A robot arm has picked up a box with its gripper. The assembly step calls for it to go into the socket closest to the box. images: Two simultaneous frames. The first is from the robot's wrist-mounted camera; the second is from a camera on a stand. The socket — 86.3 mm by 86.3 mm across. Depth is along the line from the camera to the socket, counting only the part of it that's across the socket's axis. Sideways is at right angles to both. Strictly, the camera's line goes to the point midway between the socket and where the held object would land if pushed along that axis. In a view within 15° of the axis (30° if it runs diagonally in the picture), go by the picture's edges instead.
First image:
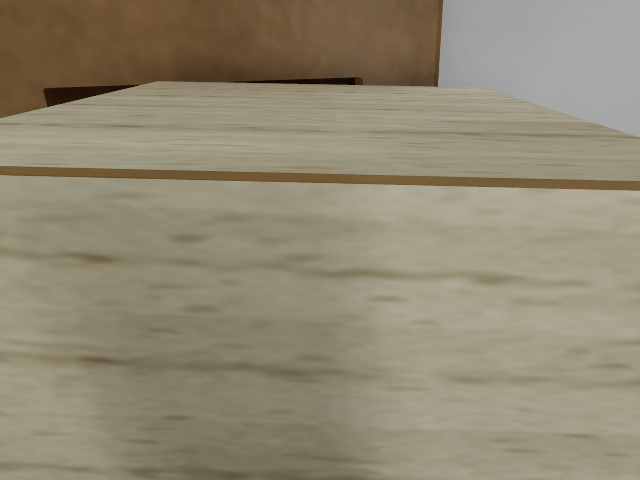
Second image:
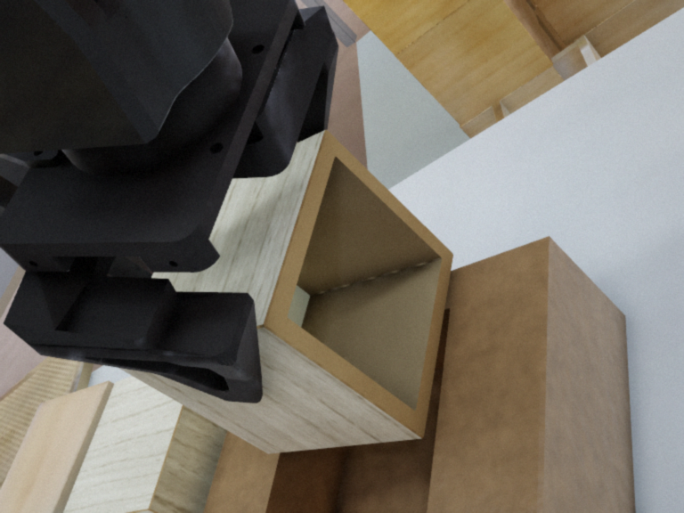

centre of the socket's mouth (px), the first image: (219, 233)
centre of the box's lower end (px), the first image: (317, 235)
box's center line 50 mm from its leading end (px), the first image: (308, 339)
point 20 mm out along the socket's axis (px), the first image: (201, 260)
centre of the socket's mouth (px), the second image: (354, 422)
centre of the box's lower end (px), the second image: (360, 355)
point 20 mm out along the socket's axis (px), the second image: (321, 401)
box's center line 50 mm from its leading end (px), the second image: (280, 295)
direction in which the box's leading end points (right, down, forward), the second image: [0.64, 0.54, 0.55]
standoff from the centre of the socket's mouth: 4 mm
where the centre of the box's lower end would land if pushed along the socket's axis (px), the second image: (365, 359)
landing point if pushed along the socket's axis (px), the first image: (317, 230)
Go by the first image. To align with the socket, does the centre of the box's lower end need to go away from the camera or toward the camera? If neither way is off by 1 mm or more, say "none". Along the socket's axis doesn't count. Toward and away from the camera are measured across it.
away
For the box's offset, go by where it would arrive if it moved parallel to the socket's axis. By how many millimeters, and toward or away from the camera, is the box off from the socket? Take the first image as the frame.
12 mm toward the camera.
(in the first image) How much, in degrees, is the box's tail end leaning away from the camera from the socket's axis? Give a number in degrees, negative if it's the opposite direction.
2
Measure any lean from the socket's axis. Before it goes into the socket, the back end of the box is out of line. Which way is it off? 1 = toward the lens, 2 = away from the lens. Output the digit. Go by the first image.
2
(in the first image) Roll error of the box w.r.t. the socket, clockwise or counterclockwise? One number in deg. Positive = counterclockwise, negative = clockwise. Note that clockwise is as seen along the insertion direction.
-3
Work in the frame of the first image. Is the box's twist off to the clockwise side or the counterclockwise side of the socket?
clockwise
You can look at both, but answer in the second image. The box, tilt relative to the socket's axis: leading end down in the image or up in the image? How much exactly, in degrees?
down, 1°
